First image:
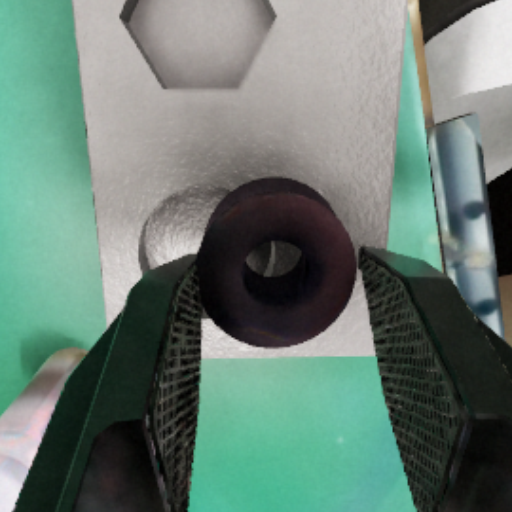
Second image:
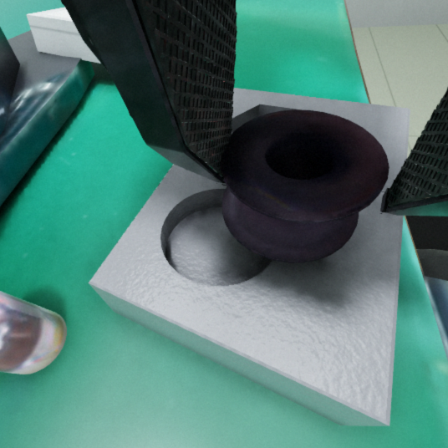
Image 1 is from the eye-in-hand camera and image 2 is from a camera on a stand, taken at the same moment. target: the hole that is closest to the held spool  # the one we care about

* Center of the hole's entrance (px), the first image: x=206, y=255
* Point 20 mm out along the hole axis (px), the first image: x=201, y=284
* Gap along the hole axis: 12 mm
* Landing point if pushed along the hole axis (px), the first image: x=268, y=234
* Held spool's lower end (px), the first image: x=272, y=248
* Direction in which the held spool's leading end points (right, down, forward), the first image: [-0.02, -0.32, 0.95]
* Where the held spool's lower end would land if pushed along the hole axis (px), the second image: x=276, y=233
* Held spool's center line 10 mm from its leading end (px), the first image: x=276, y=263
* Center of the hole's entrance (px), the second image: x=218, y=231
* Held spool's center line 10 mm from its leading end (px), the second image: x=295, y=177

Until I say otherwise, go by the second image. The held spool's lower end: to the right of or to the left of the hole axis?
Right
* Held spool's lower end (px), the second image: x=285, y=206

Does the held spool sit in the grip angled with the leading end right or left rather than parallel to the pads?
Left
